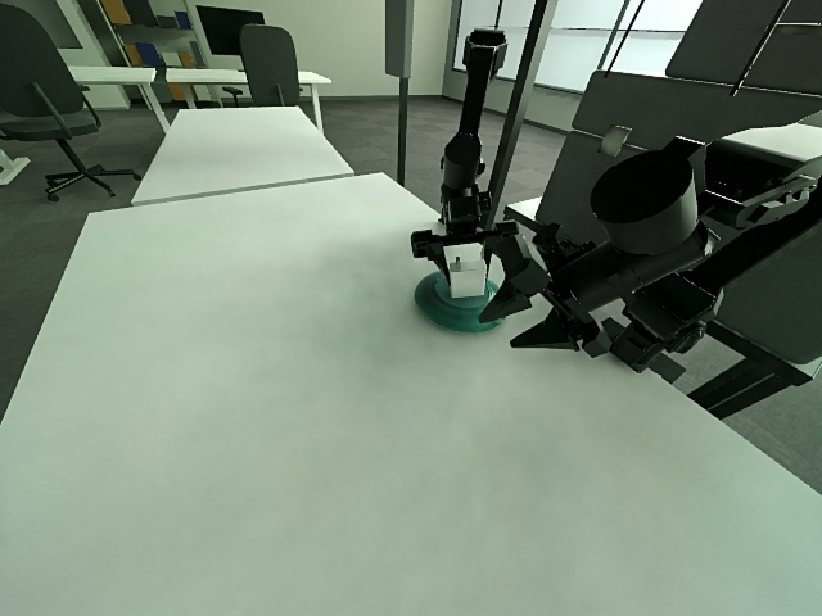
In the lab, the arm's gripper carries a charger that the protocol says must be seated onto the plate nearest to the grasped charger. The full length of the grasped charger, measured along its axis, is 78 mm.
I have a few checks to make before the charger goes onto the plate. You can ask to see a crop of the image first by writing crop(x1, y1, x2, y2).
crop(390, 230, 520, 360)
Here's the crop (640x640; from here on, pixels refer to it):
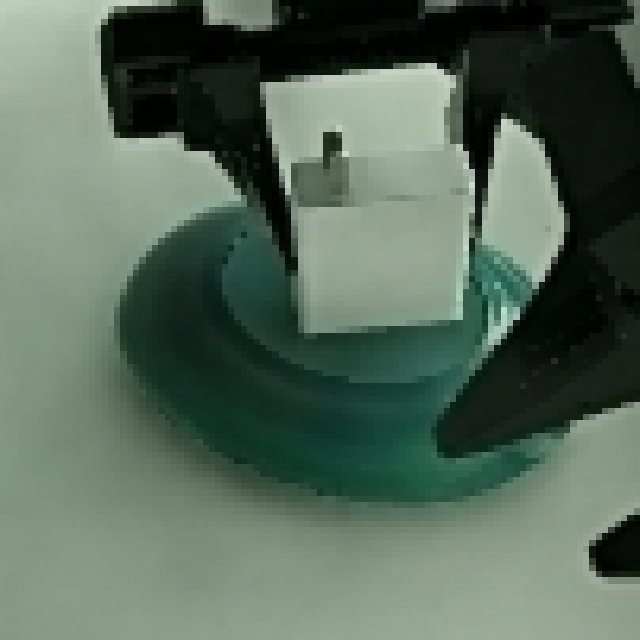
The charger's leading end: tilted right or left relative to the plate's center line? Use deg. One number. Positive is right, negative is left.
9
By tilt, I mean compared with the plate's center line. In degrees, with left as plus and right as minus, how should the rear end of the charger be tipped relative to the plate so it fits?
-9°
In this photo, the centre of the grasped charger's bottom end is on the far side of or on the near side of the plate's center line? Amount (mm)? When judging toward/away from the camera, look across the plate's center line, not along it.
Unclear from this view: probably between 20 mm to the near side and 3 mm to the near side. A closer look or another angle would help.
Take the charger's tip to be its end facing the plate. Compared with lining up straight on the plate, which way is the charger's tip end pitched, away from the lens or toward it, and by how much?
Away from the lens, 7°
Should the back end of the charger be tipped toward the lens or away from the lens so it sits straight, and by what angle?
Away from the lens, 7°
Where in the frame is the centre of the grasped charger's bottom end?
(375, 303)
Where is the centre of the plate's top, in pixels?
(349, 291)
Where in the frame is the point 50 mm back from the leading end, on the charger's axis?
(380, 202)
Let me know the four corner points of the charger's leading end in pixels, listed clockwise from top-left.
(292, 287), (449, 272), (462, 321), (300, 336)
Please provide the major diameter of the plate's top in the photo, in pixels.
298 px
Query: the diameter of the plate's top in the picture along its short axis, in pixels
184 px
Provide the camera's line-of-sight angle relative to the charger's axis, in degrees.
45°
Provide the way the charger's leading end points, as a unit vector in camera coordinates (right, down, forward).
[0.12, 0.66, 0.74]
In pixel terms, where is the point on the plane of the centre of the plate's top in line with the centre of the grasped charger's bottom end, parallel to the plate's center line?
(370, 322)
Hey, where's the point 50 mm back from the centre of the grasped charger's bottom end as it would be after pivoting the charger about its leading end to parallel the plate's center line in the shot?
(405, 195)
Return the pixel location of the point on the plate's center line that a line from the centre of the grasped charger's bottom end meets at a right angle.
(354, 273)
